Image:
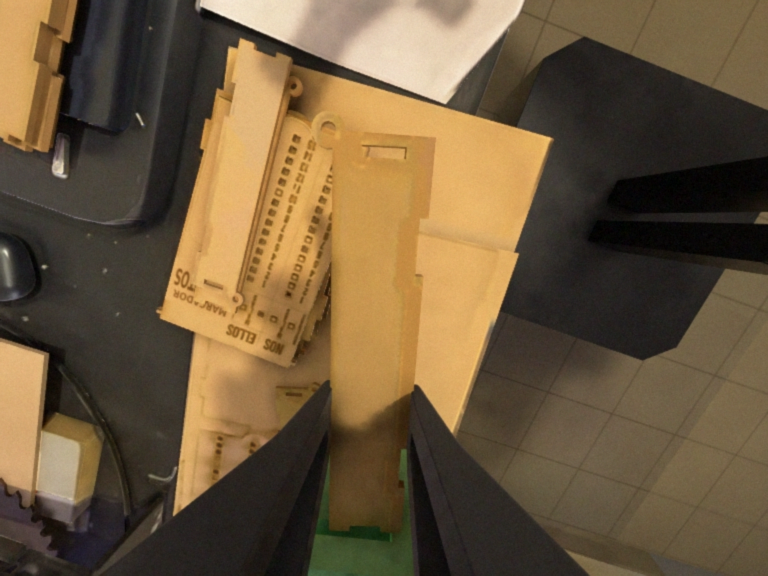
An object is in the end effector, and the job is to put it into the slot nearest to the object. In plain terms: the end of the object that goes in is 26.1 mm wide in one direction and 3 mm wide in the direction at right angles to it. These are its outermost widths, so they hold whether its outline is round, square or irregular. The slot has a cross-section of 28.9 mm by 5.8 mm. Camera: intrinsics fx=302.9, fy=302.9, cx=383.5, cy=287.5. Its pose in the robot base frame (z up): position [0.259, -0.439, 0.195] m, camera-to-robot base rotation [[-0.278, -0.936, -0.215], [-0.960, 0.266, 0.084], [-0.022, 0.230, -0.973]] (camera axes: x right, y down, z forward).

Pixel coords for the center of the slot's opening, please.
(352, 529)
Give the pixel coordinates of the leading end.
(364, 527)
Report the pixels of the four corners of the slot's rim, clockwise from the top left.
(315, 517), (392, 525), (391, 541), (310, 533)
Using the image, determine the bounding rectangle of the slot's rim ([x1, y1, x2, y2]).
[310, 517, 392, 541]
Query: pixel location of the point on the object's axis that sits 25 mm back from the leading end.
(367, 471)
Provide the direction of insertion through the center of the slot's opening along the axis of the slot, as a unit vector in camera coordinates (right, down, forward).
[-0.06, 0.97, 0.23]
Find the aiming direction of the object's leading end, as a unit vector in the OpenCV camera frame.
[-0.05, 0.97, 0.25]
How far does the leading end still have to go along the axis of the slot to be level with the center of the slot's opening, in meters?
0.0015 m
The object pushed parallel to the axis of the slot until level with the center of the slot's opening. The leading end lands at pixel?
(364, 530)
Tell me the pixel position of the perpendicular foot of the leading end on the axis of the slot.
(352, 526)
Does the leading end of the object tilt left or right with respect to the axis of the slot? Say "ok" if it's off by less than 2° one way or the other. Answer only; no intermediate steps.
ok
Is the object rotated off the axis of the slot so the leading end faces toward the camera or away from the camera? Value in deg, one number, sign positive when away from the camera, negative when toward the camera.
1
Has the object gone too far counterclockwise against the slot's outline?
Yes
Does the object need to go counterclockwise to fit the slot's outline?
No
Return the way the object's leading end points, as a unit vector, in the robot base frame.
[-0.94, 0.33, -0.02]
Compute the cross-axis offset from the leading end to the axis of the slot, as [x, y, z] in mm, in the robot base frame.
[1.5, 4.3, -0.1]
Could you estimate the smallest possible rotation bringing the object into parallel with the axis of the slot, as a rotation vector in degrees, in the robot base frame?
[0, 1, 0]
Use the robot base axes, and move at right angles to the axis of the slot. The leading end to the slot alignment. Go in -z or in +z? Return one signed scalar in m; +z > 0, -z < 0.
-0.0001
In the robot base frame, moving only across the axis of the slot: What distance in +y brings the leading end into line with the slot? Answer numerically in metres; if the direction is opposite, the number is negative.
0.0043
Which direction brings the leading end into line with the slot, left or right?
Left
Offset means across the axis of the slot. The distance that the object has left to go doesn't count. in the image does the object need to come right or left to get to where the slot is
left
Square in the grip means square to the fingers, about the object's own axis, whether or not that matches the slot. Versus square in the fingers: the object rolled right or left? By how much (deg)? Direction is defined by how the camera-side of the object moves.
0°
